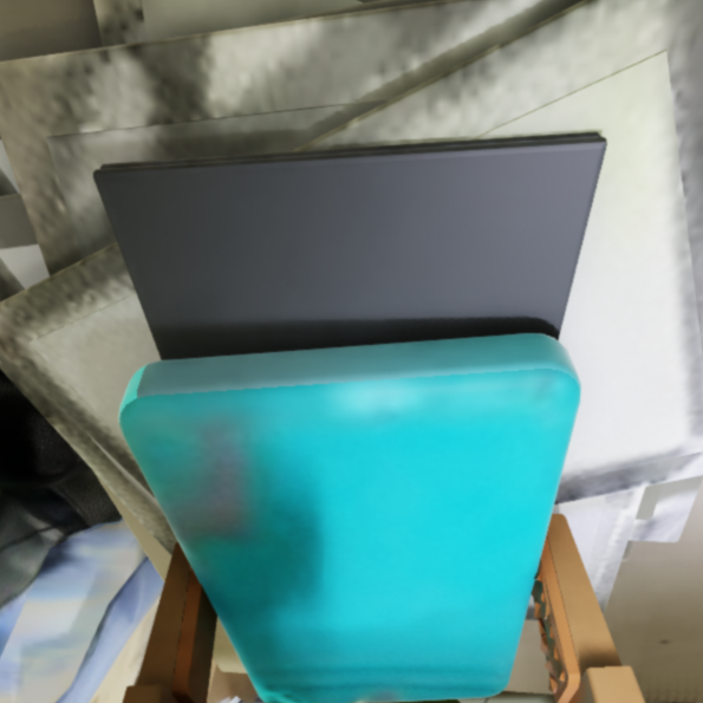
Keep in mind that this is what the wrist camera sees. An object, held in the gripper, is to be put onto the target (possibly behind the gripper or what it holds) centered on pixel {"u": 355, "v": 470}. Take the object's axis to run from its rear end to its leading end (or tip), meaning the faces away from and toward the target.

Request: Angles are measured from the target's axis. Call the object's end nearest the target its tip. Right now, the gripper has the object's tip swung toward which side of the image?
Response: Left
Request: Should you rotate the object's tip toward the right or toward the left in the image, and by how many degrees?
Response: Toward the right, 6°
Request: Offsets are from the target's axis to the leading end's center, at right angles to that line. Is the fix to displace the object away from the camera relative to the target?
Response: No
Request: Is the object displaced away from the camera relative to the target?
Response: Yes
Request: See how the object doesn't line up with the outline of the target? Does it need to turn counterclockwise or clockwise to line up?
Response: clockwise
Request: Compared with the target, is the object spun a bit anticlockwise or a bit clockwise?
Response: anticlockwise
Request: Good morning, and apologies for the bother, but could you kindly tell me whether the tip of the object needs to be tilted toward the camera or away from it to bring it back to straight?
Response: Toward
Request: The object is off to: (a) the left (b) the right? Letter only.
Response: b
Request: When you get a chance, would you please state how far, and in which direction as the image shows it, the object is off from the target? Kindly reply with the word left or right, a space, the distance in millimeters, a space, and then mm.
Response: right 5 mm
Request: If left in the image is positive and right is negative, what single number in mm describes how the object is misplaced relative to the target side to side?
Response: -5 mm
